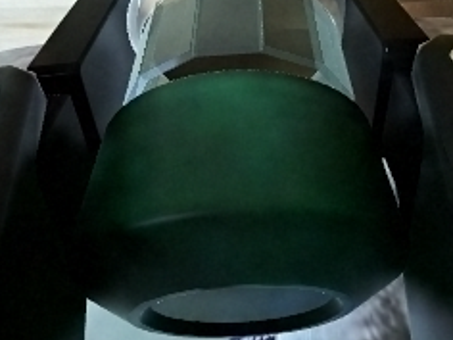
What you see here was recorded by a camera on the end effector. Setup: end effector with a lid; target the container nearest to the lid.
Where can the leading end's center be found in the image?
(239, 151)

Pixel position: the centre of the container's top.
(239, 121)

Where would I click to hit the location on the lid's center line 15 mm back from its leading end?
(241, 268)

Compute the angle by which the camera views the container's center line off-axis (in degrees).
59°

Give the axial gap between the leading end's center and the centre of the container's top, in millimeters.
2.7 mm

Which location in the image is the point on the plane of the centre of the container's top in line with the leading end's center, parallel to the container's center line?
(239, 134)

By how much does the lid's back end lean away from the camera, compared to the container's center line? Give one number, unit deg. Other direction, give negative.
0

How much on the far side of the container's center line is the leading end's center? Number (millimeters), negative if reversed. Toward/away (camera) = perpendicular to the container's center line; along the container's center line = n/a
3.7

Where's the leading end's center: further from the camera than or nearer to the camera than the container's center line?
Further

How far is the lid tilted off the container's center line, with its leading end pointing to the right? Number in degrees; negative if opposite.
-1
